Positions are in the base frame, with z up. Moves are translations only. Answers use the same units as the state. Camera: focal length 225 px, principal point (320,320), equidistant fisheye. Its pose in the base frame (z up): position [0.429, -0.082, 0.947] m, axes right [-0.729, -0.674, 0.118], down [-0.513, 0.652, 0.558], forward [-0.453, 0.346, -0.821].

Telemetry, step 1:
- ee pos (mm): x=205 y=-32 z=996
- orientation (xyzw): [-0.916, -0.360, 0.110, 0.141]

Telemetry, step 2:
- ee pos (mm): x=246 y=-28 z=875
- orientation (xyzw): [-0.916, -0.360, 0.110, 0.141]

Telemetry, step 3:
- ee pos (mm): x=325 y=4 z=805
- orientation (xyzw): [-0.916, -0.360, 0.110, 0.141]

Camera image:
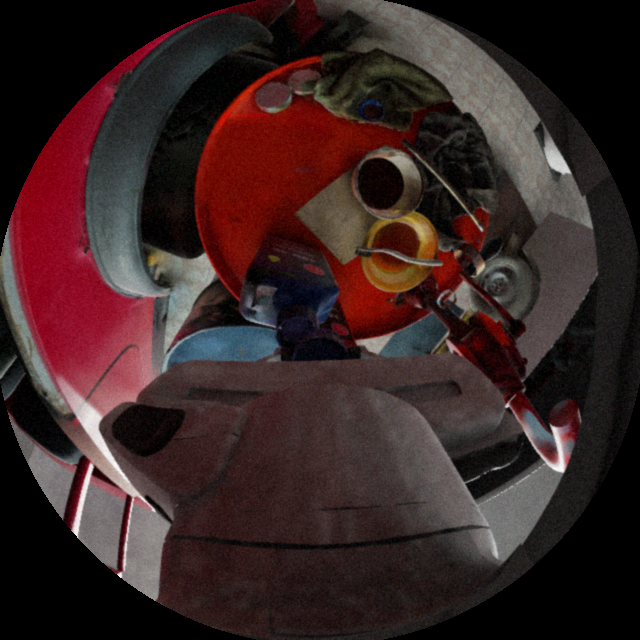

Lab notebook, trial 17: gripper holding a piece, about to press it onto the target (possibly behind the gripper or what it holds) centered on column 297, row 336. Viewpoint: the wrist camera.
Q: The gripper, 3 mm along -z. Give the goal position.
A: x=325 y=4 z=802
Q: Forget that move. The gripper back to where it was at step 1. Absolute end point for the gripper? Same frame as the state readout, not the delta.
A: x=205 y=-32 z=996
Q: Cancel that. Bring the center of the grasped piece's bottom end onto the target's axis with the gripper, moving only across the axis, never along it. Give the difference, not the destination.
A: x=18 y=8 z=0
